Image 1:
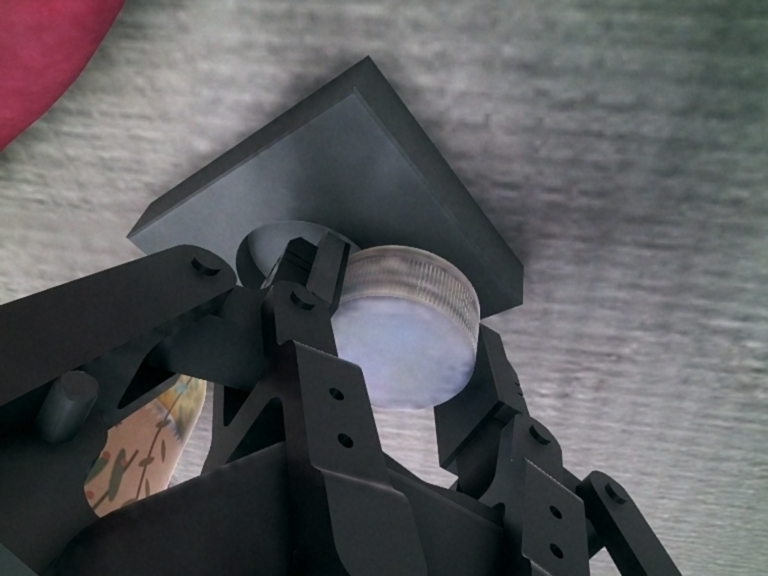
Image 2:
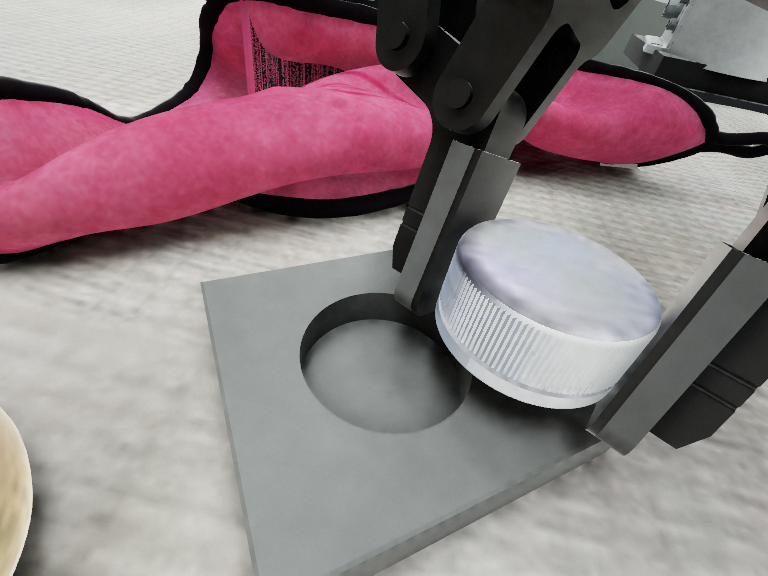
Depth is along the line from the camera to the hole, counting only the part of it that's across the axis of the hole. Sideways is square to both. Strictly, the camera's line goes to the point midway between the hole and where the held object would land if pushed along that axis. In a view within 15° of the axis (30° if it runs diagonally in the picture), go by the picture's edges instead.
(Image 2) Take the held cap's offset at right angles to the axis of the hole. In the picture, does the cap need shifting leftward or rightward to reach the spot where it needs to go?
It needs shifting leftward.
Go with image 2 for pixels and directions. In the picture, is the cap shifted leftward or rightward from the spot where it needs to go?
It's shifted rightward.
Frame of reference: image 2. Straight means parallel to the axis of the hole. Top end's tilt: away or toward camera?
away
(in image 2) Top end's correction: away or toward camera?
toward
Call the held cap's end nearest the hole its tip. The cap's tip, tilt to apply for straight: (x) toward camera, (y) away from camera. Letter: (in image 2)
y
